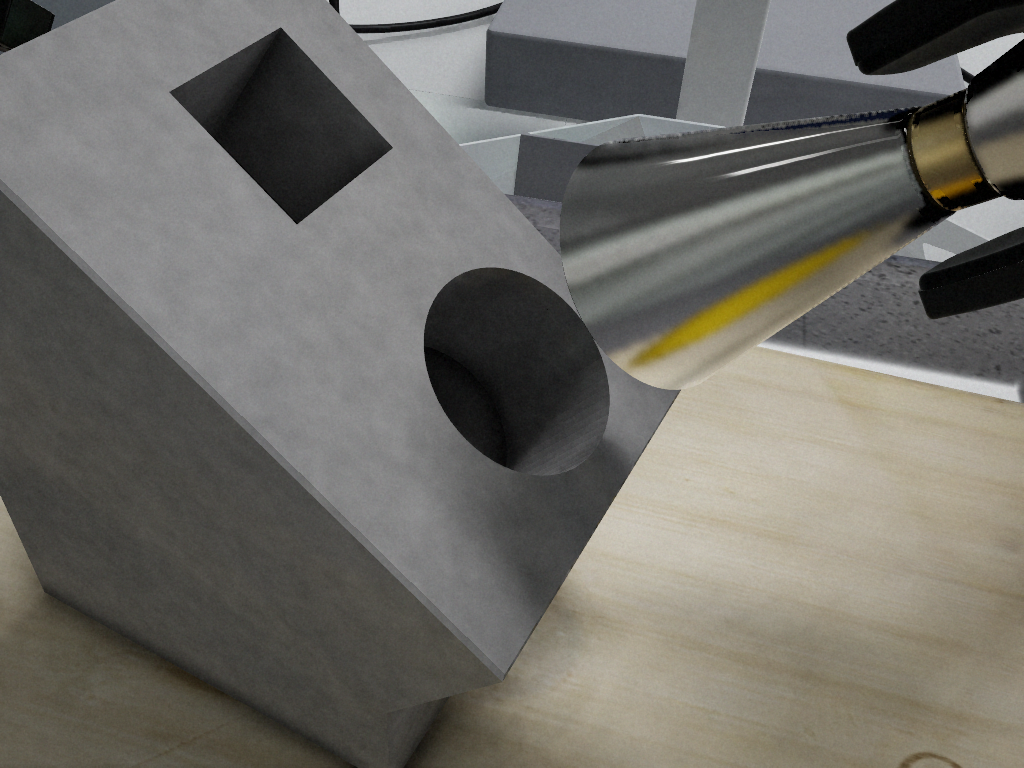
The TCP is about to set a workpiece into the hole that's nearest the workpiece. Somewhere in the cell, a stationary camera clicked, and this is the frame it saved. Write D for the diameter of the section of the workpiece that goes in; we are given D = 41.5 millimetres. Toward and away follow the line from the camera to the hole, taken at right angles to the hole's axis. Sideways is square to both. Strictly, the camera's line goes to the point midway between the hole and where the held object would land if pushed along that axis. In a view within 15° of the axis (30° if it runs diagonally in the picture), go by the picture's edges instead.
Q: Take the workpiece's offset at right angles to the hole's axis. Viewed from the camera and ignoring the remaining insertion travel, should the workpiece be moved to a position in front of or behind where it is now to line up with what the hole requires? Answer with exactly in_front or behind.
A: in_front
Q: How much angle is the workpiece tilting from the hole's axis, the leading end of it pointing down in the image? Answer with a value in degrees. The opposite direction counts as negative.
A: -11
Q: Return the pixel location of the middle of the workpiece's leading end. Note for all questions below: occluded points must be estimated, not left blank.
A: [656, 263]
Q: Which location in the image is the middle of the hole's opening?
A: [521, 368]
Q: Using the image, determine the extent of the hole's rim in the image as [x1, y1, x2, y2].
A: [424, 267, 609, 475]
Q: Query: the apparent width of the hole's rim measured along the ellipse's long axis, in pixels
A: 224
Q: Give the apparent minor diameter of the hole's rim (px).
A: 165
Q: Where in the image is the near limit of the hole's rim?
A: [448, 418]
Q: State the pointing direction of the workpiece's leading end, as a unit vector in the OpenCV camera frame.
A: [-0.62, 0.17, 0.77]
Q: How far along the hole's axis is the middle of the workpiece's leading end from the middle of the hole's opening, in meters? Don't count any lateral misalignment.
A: 0.039 m
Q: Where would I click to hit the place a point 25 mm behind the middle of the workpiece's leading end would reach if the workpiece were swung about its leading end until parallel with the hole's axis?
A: [772, 182]
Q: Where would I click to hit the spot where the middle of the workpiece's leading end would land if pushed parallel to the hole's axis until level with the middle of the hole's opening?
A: [519, 357]
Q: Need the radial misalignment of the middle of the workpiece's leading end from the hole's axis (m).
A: 0.002
